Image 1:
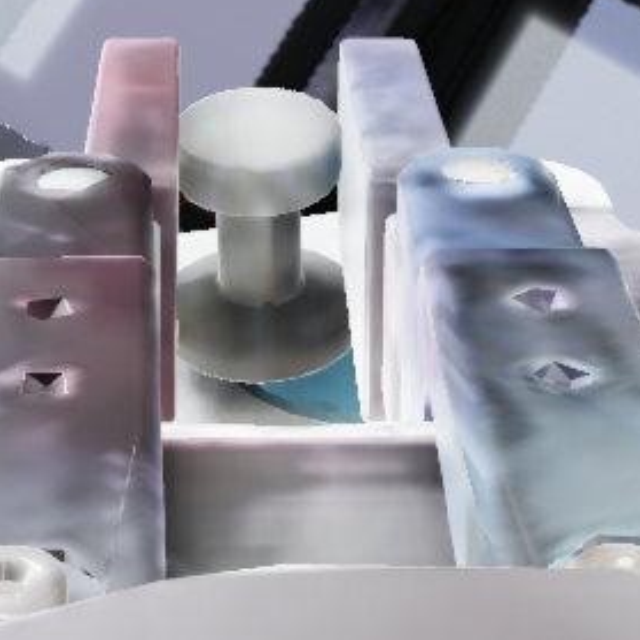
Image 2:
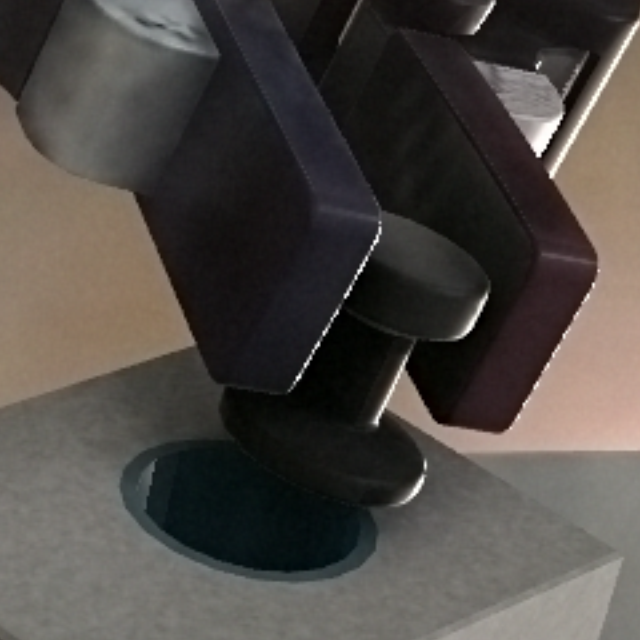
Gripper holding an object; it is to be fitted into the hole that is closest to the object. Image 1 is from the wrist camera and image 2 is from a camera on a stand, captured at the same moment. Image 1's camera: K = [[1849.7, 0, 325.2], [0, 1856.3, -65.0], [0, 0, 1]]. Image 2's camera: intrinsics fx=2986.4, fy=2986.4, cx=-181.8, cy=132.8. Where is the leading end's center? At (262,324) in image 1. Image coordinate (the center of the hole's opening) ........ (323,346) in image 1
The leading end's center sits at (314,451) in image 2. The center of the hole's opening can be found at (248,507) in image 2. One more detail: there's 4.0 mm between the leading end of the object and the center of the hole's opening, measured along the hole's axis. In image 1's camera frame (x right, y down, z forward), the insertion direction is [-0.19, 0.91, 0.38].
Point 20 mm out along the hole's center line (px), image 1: (363,174)
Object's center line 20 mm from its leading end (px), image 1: (256,144)
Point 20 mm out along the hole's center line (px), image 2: (293,318)
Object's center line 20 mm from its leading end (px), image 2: (401,266)
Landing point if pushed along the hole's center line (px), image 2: (305,487)
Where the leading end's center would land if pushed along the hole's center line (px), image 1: (254,358)
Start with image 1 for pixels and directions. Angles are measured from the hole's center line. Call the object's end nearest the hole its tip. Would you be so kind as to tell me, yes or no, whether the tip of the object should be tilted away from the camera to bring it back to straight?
No
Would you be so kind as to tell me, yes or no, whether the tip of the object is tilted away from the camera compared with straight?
Yes
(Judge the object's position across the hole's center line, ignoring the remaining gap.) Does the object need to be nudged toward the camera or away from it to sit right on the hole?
Away from it
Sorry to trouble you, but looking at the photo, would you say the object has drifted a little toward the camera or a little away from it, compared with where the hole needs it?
toward
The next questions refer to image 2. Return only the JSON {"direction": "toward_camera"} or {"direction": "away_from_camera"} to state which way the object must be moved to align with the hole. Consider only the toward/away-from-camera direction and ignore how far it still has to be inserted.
{"direction": "toward_camera"}
